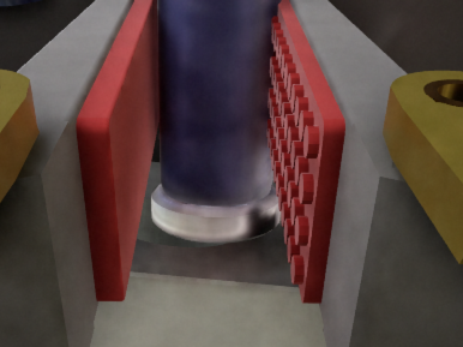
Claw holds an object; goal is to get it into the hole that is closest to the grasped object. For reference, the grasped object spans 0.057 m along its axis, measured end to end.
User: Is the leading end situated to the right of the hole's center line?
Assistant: yes

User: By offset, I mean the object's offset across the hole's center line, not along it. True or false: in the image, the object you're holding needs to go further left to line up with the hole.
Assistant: True

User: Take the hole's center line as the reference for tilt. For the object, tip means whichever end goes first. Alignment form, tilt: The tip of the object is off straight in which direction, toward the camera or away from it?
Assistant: The tip is off straight by 3° away from the camera.

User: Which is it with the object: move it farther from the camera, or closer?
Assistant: Move it farther from the camera, 11.5 mm.

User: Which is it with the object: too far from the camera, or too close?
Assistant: Too close to the camera, 11.5 mm.

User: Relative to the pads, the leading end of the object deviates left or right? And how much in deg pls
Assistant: 0°

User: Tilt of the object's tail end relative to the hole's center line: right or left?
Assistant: left
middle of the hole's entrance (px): (174, 220)
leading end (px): (215, 220)
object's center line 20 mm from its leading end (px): (217, 111)
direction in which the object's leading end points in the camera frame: [-0.01, 0.90, 0.43]
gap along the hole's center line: 5.8 mm
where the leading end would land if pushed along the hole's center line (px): (211, 248)
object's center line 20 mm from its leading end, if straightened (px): (231, 110)
